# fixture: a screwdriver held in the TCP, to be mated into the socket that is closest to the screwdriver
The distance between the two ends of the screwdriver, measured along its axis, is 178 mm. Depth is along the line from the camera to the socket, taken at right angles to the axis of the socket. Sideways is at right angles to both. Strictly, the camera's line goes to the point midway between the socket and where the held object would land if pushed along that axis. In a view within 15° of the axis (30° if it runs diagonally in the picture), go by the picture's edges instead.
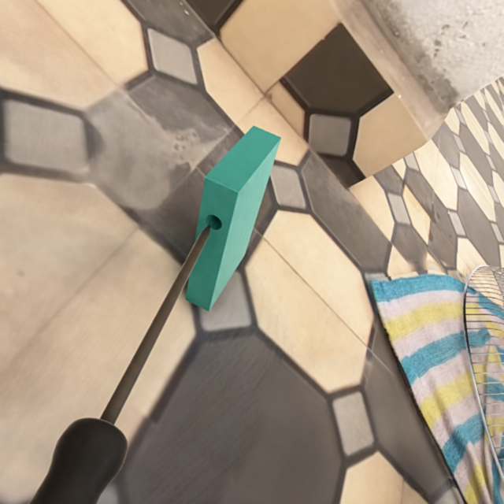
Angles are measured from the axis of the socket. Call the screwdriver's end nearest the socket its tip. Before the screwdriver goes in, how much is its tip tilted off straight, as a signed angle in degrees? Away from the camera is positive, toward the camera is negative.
+12°
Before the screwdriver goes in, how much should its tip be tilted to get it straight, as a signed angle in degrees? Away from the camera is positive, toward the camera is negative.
-12°
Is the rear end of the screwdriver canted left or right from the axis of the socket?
right
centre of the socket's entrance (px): (213, 222)
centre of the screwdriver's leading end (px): (209, 225)
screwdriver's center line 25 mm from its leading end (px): (193, 255)
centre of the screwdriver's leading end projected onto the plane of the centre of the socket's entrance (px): (212, 221)
